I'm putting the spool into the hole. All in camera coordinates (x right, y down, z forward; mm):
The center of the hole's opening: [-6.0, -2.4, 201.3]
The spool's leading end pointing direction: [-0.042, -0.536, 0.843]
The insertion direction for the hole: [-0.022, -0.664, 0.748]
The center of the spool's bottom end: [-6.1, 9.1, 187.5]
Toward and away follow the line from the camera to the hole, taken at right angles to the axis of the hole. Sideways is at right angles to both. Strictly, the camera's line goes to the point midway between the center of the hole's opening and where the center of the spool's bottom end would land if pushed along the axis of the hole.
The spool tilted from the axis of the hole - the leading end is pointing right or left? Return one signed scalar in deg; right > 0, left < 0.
-1
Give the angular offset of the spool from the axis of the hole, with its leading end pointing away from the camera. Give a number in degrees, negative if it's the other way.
9
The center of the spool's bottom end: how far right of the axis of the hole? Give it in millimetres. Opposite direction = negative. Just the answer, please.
-0.5
